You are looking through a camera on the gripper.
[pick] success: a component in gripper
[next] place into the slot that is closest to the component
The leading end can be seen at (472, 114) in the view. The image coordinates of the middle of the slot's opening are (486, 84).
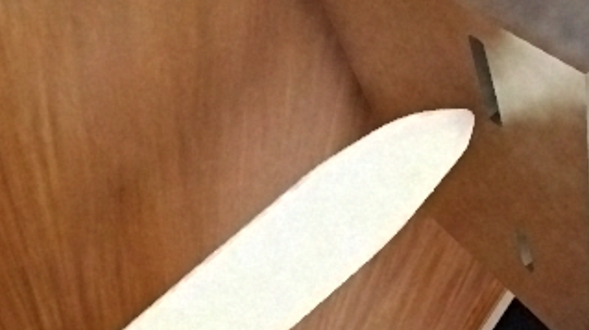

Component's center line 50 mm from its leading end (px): (247, 286)
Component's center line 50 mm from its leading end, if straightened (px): (247, 286)
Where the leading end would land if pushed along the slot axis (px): (482, 107)
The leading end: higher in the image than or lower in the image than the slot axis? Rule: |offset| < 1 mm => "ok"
Lower
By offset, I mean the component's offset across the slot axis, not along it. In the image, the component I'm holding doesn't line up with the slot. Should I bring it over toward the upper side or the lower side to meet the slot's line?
upper
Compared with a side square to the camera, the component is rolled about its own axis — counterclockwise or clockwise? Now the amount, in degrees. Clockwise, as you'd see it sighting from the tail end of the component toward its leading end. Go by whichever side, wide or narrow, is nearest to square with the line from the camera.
Clockwise, 31°
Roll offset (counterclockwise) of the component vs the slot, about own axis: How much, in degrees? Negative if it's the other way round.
21
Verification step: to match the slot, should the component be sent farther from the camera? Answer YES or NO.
NO
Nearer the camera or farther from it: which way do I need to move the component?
Nearer the camera.
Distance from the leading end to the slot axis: 9 mm
